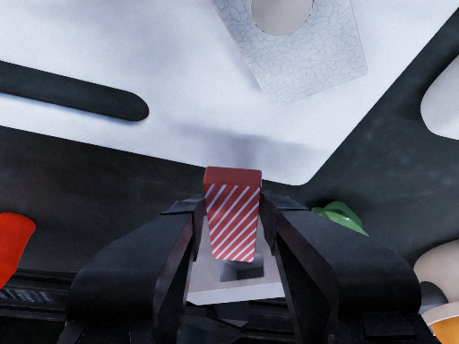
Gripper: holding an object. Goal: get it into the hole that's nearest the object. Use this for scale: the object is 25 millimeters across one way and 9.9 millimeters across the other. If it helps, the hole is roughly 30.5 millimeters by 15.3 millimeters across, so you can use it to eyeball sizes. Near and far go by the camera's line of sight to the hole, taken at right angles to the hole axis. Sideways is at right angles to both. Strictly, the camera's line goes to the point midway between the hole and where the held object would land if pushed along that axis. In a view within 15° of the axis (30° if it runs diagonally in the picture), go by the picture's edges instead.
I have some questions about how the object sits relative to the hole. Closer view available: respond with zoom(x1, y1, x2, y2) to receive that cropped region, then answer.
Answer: zoom(20, 84, 280, 344)
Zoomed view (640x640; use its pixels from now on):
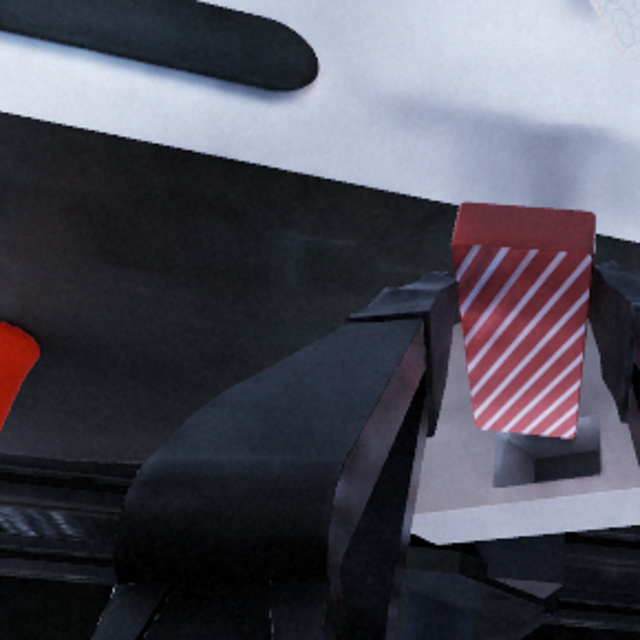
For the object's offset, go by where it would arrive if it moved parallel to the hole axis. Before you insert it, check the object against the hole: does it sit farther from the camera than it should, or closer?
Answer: Farther
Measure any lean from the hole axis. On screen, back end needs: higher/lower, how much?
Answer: Lower, 19°
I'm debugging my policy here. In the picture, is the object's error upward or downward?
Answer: Upward
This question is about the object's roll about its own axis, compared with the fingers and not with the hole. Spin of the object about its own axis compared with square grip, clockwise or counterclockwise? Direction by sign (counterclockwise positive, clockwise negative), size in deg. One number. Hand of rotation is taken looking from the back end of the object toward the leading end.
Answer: -7
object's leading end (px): (526, 416)
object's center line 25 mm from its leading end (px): (526, 367)
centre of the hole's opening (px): (546, 451)
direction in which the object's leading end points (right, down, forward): [0.02, 0.64, 0.77]
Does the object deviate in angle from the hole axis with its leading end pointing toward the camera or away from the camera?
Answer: away
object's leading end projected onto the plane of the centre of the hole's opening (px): (545, 430)
